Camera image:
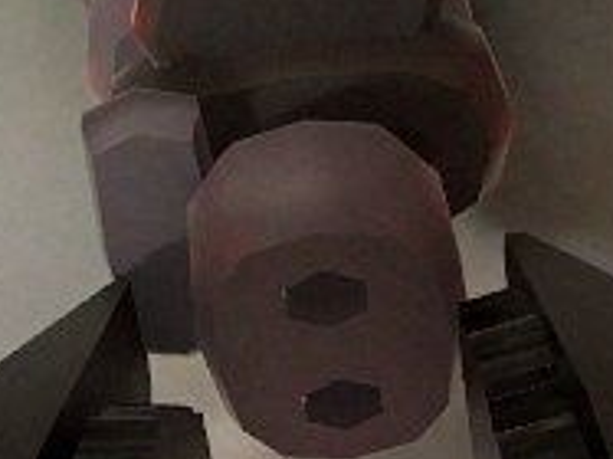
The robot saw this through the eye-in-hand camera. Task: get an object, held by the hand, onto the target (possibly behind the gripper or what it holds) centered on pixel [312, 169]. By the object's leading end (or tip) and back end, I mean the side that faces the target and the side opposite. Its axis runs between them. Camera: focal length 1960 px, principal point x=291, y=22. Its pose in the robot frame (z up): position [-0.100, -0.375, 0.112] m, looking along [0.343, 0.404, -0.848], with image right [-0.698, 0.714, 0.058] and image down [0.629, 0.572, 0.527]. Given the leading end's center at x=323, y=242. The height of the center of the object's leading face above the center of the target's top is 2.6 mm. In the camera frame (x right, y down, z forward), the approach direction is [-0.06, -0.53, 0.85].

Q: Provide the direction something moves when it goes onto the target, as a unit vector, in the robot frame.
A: [0.00, 0.00, -1.00]
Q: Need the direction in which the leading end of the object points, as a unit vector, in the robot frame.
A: [-0.15, -0.16, -0.98]
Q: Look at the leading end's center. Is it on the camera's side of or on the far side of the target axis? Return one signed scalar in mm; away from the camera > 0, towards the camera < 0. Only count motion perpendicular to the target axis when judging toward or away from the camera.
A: 3
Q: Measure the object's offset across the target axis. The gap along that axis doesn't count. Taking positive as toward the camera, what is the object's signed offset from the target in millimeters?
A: -3 mm
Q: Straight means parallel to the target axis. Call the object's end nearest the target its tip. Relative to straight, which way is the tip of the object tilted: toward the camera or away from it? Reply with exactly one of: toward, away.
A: toward
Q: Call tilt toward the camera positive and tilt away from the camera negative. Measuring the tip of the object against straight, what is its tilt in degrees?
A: +13°
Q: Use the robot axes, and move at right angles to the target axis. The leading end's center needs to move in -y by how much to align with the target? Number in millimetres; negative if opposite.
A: 2
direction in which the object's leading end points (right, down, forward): [-0.07, -0.70, 0.71]
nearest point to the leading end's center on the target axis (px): x=315, y=198
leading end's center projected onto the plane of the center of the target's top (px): x=319, y=212
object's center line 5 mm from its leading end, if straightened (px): x=330, y=303
